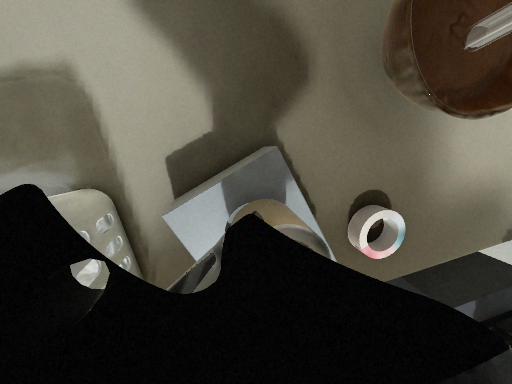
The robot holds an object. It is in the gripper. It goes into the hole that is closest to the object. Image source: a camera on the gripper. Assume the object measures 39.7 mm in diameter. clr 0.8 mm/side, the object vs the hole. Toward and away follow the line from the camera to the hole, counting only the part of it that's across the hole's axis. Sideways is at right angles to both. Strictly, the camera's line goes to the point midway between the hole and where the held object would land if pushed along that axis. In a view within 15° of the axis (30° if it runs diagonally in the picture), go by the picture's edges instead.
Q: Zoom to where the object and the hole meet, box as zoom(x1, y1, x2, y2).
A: zoom(180, 160, 320, 300)
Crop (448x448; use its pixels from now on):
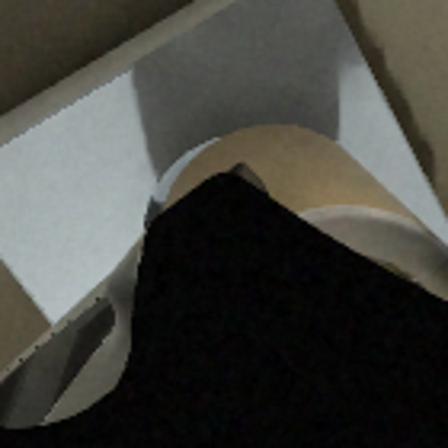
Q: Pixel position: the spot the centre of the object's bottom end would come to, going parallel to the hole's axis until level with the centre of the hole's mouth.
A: (251, 197)
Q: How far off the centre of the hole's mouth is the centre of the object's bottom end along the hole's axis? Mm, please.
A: 18 mm
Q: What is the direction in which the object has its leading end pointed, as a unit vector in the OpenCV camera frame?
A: [-0.15, -0.21, 0.97]
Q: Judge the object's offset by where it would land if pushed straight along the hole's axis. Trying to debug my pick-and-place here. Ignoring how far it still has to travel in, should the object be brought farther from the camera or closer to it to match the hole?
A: Farther
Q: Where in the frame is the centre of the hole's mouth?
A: (244, 229)
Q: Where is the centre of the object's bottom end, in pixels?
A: (270, 231)
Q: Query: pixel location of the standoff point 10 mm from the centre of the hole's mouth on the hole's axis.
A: (253, 249)
